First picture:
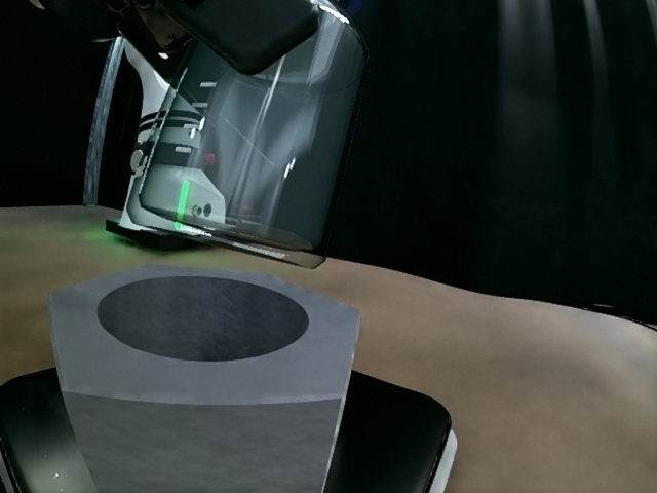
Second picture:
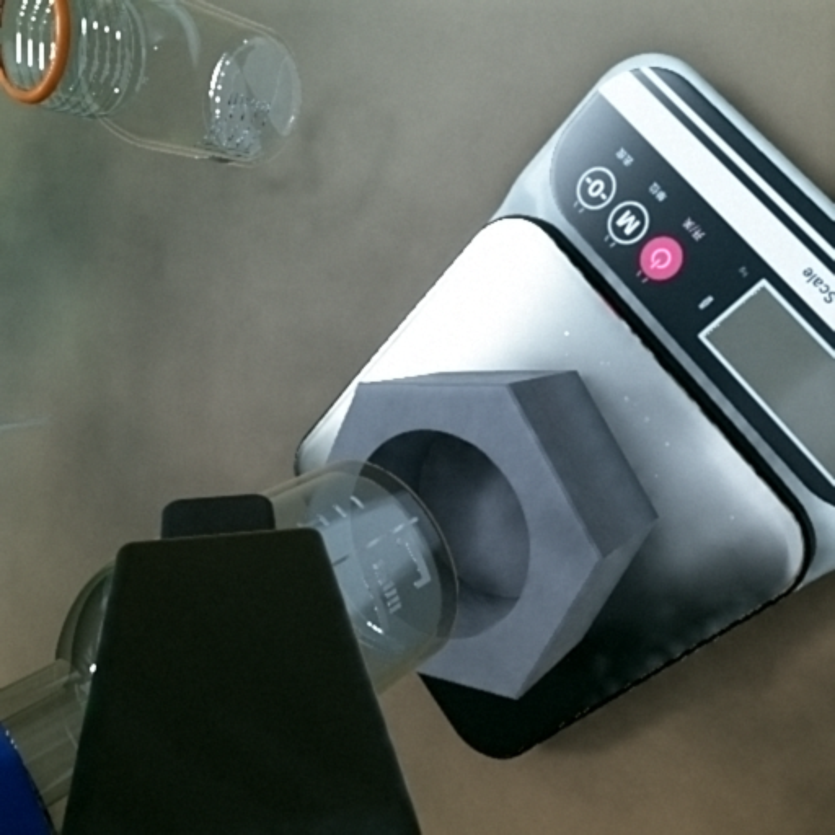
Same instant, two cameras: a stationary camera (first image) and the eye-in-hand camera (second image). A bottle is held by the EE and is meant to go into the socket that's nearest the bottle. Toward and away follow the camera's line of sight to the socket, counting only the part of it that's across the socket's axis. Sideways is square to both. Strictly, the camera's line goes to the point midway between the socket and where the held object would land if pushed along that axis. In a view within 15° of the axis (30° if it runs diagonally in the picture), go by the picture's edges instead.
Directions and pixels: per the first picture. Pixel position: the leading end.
[222, 247]
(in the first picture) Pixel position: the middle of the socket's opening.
[203, 306]
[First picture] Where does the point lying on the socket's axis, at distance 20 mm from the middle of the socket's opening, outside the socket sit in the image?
[207, 233]
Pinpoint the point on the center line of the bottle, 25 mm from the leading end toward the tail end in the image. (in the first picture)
[247, 158]
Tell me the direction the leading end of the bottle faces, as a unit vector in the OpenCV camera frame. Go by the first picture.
[-0.23, 0.97, -0.08]
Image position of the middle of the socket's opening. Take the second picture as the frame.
[433, 534]
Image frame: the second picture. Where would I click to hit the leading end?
[383, 555]
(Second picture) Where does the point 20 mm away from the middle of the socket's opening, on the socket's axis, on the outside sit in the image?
[389, 554]
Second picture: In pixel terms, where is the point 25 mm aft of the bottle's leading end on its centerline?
[308, 599]
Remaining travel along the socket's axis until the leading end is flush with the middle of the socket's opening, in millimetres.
16.3 mm
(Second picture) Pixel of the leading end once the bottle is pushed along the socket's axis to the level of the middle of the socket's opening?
[419, 539]
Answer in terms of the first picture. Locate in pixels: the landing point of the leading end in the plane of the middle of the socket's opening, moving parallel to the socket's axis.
[219, 304]
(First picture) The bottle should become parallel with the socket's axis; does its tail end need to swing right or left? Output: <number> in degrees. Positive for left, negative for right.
10
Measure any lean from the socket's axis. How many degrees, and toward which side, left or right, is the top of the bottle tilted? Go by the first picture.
10 degrees, right
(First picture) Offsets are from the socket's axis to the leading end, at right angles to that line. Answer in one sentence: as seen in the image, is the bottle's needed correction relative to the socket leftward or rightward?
Its needed correction is leftward.
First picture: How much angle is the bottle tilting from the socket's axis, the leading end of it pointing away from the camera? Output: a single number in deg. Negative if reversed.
-10
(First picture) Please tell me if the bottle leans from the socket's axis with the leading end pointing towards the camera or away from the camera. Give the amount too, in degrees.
10° towards
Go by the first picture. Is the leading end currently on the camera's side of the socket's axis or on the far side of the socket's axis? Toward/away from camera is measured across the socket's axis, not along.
Far side
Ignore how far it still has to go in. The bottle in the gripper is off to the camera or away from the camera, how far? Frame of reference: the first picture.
Away from the camera, 1.9 mm.
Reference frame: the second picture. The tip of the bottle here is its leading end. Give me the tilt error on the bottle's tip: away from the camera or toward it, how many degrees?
Toward the camera, 13°
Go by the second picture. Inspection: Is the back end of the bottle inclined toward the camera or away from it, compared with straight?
The back end is inclined 13° away from the camera.
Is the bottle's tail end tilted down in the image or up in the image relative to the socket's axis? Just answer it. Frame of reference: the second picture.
Down
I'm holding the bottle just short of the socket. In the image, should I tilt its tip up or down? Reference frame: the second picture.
Down
